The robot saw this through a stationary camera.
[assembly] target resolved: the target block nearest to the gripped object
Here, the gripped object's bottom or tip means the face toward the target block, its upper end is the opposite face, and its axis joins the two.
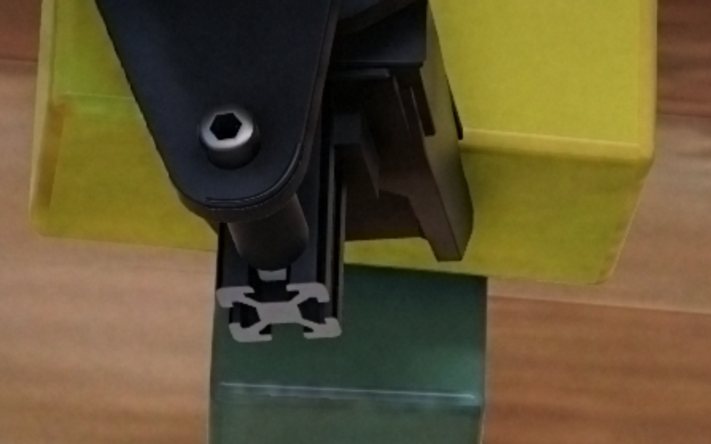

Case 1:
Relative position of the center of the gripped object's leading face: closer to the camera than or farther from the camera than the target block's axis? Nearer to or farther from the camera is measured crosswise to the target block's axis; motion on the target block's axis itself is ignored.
farther
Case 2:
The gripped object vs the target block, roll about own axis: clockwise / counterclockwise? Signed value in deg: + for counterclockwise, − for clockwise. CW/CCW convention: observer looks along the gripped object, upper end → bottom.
1
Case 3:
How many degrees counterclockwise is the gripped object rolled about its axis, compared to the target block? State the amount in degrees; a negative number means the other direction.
1
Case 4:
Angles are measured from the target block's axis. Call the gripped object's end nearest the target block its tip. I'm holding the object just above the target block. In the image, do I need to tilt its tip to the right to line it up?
Yes
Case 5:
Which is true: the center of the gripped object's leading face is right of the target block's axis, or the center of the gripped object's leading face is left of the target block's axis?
left
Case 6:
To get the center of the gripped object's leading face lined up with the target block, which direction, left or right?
right
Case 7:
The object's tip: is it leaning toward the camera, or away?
away
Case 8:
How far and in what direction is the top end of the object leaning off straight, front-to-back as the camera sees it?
15° toward the camera
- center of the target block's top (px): (351, 292)
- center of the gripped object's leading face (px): (324, 144)
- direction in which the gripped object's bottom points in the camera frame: [-0.13, 0.42, 0.90]
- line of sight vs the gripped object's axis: 29°
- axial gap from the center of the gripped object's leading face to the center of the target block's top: 6.8 mm
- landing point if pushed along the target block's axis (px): (321, 189)
